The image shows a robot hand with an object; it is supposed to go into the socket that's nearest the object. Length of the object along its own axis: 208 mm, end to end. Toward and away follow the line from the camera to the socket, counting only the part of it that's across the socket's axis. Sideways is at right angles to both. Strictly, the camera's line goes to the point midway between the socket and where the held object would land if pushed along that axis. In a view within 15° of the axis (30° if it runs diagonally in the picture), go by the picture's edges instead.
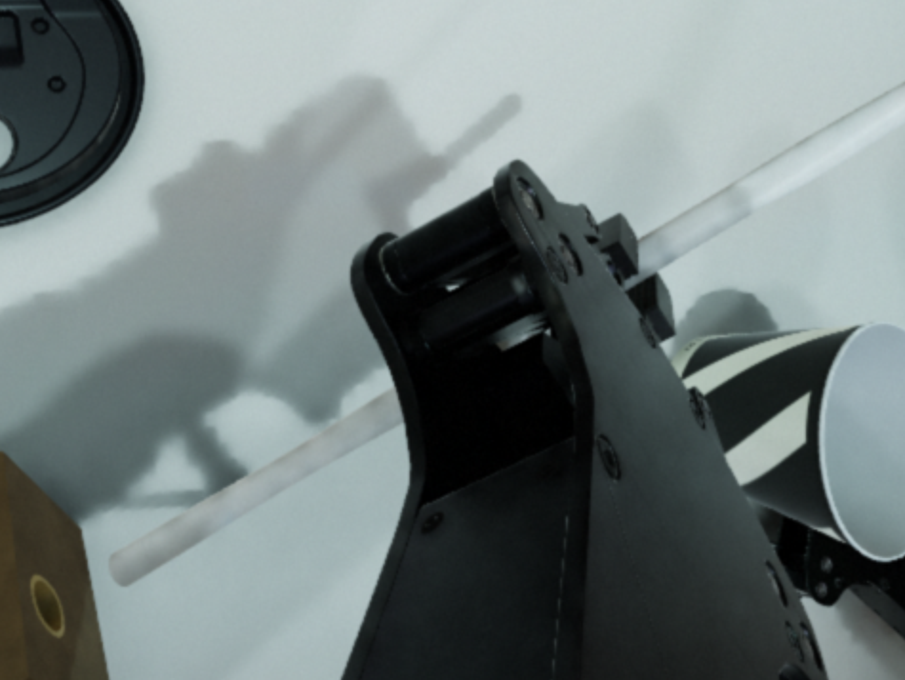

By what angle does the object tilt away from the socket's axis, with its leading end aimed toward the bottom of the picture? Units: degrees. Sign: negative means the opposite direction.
-1
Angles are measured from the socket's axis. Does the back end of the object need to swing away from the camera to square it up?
Yes
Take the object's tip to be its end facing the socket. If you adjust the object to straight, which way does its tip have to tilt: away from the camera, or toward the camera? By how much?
Toward the camera, 24 degrees
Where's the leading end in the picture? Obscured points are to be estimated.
(121,568)
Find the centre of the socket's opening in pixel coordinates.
(48,605)
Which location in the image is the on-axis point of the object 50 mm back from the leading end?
(314,453)
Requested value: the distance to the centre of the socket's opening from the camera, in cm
22.8 cm
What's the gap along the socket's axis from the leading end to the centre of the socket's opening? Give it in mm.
14.9 mm
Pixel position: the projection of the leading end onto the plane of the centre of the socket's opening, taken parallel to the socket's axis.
(49,613)
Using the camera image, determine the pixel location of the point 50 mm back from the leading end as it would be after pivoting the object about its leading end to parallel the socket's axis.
(331,438)
